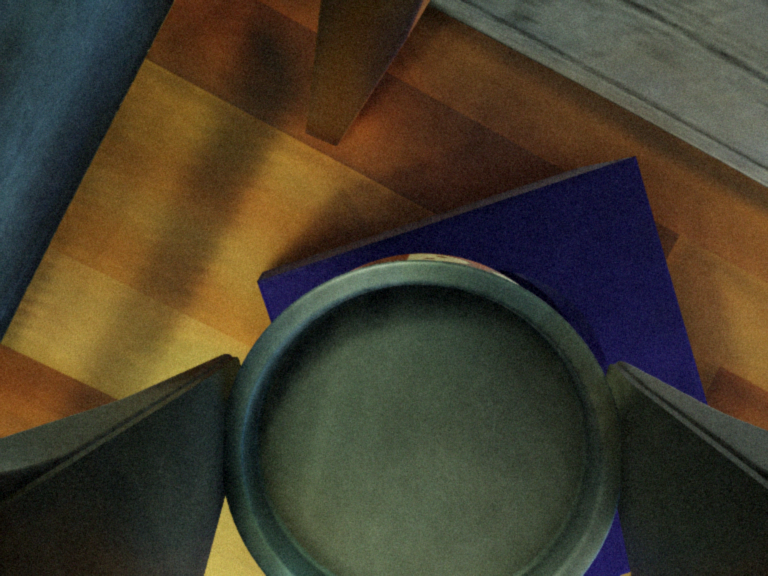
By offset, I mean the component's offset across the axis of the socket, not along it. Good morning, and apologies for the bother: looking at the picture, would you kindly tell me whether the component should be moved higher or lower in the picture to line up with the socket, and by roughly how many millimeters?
Lower, by 5.9 mm
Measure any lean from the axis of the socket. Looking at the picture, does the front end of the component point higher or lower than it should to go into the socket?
higher
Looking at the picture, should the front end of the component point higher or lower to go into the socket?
lower
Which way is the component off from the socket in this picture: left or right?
left
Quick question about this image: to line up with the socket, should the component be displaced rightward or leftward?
It should be displaced rightward.
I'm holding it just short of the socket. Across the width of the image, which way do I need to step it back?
To the right.
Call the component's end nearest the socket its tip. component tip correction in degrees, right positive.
-10
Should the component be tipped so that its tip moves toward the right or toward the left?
Its tip should move toward the left.
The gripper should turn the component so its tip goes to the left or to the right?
So the tip goes to the left.
